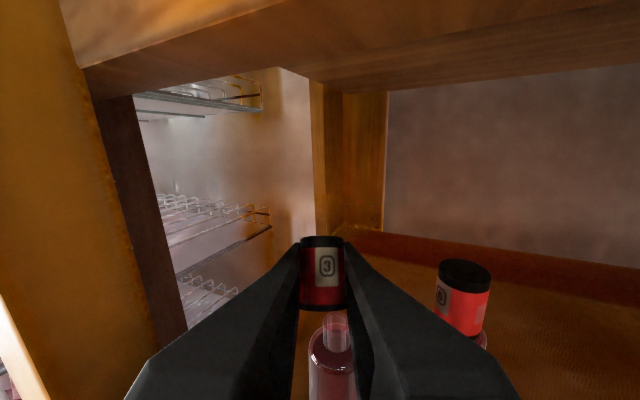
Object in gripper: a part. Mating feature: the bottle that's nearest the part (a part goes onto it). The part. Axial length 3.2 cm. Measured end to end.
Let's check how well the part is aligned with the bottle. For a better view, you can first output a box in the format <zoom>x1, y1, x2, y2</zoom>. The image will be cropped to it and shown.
<zoom>240, 230, 390, 380</zoom>
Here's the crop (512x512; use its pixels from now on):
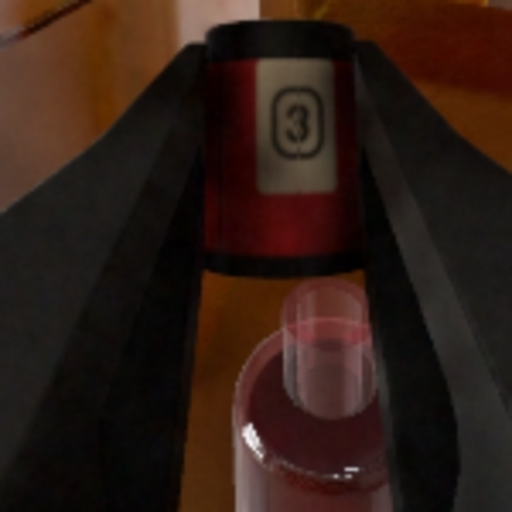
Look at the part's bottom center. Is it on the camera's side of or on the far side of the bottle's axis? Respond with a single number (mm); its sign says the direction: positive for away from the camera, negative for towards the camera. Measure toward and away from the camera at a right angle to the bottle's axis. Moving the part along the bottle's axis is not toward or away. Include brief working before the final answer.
Bottom at (283, 265), bottle at (329, 312)
Gap along the axis ≈ 8.1 mm
Pushed straight on, it lands at (284, 314)
Its miss has a component of 2.3 px towards the camera
Scale that way ≈ 5.64 px/mm
Offset = 2.3 / 5.64 = 0.4 mm
So: -0.4
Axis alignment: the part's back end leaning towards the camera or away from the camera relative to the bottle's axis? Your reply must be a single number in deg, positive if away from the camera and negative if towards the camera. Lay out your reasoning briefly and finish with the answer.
If it were straight, the part would be seen about 49° from end-on
It's seen about 82° from end-on
Its back end leans 82 - 49 = 33° away from the camera, so its bottom points towards the camera
So: 33
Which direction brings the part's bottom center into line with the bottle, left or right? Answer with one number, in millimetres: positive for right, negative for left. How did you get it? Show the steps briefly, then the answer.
Bottom at (283, 265), bottle at (329, 312)
Gap along the axis ≈ 8.1 mm
Pushed straight on, it lands at (284, 314)
Its miss has a component of 44.7 px left
Scale that way ≈ 7.26 px/mm
Offset = 44.7 / 7.26 = 6.2 mm
So: 6.2
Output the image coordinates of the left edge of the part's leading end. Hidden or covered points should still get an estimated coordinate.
(203, 265)
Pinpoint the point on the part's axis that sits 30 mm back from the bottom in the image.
(280, 40)
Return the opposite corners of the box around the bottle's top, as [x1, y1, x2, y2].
[281, 277, 377, 351]
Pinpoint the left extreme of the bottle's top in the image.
(281, 312)
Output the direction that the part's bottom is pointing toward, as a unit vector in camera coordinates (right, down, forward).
[0.01, 0.96, -0.29]
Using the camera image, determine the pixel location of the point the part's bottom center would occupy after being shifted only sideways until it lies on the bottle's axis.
(328, 262)
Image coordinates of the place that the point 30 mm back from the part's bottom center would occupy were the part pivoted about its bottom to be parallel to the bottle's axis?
(276, 64)
